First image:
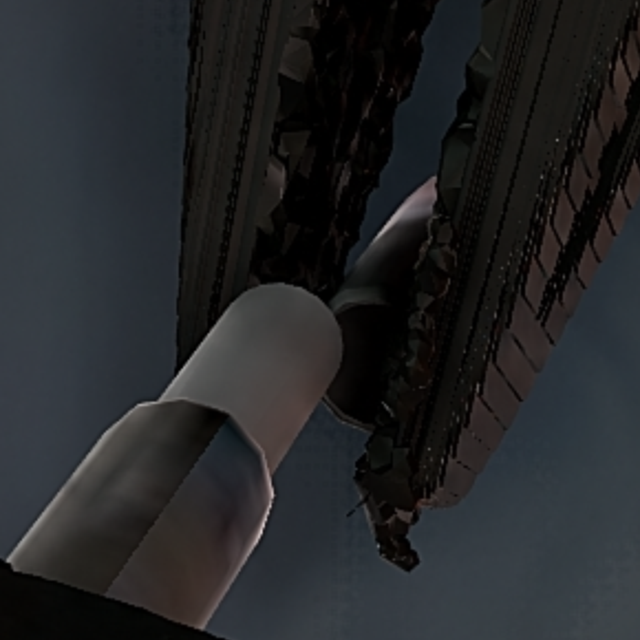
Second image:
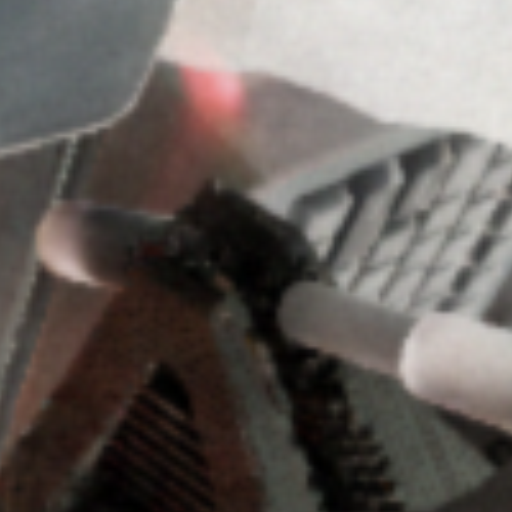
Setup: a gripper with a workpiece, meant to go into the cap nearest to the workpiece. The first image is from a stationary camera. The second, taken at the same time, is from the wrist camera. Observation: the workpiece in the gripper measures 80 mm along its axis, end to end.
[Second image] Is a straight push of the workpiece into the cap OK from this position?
Not yet. Tilt the workpiece's rear end 4 degrees up in the image, pivoting on its leading end. Move the workpiece 2.8 mm up in the image and 7.8 mm towards the camera. Then guide it straight in.
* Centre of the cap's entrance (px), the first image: [377, 365]
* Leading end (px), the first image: [281, 343]
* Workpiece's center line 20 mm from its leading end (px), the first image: [203, 455]
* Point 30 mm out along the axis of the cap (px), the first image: [247, 542]
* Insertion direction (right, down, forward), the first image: [0.30, -0.38, 0.87]
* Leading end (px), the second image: [302, 309]
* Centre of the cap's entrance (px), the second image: [176, 260]
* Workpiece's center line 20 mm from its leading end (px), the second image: [407, 345]
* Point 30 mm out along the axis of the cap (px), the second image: [326, 291]
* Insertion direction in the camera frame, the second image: [-0.71, -0.06, 0.70]
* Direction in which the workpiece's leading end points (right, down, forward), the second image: [-0.69, -0.14, 0.71]
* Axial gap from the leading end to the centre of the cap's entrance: 17.7 mm
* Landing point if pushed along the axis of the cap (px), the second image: [217, 291]
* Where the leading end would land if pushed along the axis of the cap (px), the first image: [356, 249]

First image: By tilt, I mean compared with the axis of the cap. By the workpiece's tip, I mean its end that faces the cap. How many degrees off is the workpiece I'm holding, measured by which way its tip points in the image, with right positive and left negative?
-4°

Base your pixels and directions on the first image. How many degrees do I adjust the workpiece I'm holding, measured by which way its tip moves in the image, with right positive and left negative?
4°
